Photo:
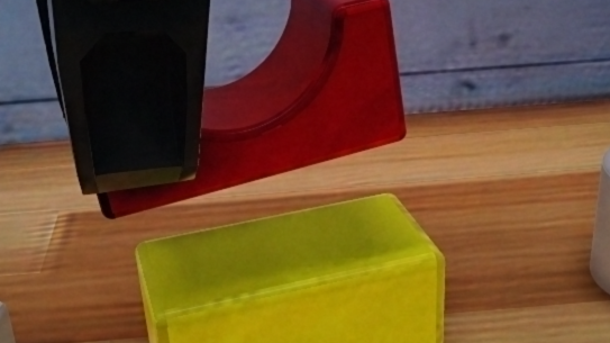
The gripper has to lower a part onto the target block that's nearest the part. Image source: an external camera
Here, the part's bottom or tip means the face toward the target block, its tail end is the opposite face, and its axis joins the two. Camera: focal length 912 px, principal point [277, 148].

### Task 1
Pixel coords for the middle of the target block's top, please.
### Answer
[285, 247]
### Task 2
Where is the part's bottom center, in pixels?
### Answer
[244, 154]
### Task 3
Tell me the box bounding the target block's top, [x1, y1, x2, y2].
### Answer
[133, 188, 447, 318]
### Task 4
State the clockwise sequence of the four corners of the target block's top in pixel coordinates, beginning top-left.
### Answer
[133, 240], [393, 188], [447, 254], [153, 318]
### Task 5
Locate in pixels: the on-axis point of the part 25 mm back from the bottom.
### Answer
[220, 35]
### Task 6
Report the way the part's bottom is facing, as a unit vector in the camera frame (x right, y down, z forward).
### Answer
[0.17, 0.91, 0.39]
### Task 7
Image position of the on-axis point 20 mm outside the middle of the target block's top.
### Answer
[279, 162]
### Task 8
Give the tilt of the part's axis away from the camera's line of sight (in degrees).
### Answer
67°
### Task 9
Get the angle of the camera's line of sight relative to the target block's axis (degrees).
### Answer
56°
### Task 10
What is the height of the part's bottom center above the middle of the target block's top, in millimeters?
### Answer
20.1 mm
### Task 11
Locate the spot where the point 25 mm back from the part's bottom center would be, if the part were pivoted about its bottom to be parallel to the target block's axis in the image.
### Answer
[234, 37]
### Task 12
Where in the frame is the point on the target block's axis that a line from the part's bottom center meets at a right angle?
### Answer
[279, 161]
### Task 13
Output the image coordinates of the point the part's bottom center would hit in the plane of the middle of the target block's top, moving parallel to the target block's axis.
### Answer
[252, 238]
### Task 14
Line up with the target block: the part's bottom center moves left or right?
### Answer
right
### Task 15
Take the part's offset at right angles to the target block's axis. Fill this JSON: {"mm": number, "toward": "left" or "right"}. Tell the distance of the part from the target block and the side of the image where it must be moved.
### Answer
{"mm": 6.9, "toward": "right"}
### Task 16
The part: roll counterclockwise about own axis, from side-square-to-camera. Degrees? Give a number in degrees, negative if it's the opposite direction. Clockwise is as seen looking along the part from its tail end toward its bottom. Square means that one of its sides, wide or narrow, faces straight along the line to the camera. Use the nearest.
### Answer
9
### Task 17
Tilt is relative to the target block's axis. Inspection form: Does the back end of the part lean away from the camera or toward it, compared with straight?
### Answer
The back end leans 5° away from the camera.
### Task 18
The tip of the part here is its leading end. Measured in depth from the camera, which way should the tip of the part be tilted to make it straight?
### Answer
Away from the camera
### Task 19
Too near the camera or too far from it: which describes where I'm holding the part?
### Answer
Too far from it.
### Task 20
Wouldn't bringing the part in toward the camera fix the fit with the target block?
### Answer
Yes
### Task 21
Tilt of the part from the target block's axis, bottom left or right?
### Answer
right
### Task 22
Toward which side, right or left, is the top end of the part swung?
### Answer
left
